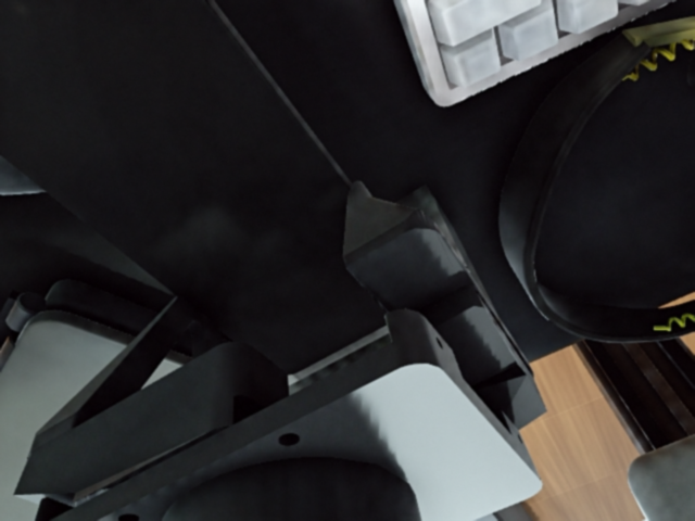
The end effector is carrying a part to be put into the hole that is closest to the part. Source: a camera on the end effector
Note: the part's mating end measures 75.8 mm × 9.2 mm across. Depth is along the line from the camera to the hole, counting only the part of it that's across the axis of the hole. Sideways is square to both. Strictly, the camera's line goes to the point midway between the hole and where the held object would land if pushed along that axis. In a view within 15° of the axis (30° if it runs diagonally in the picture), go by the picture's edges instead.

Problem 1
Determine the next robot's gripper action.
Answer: It's lined up and straight, so push it straight in.
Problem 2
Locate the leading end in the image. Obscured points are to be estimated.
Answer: (354, 335)
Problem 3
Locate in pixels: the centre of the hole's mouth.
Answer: (356, 336)
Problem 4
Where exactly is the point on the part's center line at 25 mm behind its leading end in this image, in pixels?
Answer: (321, 301)
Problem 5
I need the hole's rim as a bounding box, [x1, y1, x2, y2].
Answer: [280, 281, 443, 389]
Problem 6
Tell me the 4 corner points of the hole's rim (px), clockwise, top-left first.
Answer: (280, 364), (434, 281), (443, 304), (281, 389)
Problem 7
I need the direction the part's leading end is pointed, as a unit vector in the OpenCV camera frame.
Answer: [0.53, 0.62, 0.58]
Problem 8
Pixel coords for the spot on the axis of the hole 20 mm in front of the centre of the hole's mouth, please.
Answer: (331, 310)
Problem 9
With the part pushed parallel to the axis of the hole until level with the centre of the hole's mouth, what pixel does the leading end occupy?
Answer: (357, 338)
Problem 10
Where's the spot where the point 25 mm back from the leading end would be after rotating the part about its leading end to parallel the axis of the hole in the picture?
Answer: (321, 301)
